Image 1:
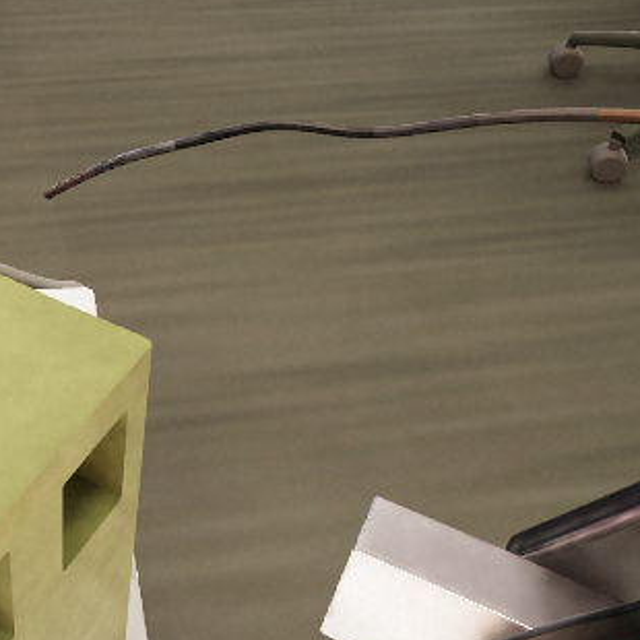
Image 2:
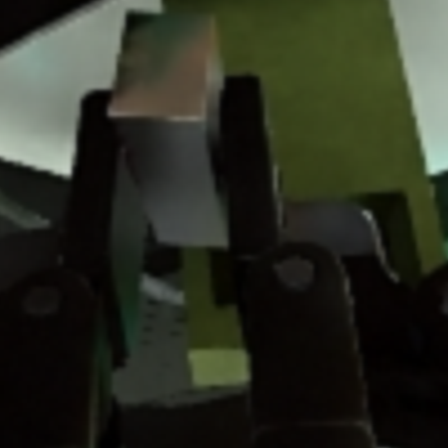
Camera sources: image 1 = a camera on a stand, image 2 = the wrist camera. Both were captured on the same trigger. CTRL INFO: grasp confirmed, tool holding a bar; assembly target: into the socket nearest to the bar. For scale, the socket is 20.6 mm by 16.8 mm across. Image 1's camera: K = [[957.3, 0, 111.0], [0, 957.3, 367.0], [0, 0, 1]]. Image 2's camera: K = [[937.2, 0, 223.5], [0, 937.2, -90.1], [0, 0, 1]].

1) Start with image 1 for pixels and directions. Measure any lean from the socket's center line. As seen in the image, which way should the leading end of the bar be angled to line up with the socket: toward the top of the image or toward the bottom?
top
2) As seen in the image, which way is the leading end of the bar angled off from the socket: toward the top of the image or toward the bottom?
bottom
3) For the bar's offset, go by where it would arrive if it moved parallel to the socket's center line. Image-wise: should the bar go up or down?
Down
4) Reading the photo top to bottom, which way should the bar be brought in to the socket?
Toward the bottom
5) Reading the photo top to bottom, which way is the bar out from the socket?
Toward the top
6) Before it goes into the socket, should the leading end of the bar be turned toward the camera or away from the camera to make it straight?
away
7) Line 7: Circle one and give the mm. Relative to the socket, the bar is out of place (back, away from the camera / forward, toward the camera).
Back, away from the camera, 7.2 mm
